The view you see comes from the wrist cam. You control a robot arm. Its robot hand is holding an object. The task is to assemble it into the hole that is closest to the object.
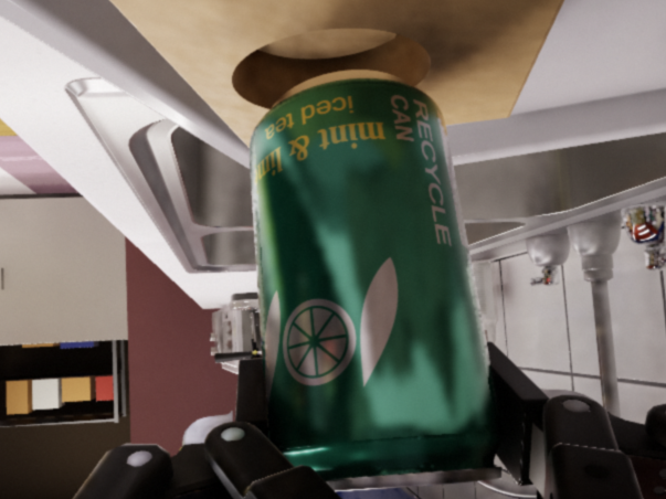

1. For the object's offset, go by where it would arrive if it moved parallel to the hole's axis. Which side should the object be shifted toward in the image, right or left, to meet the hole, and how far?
Left, 3 mm
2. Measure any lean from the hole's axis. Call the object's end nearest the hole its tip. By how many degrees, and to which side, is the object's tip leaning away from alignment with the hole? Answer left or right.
3 degrees, left
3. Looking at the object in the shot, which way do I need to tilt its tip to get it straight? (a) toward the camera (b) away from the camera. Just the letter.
a
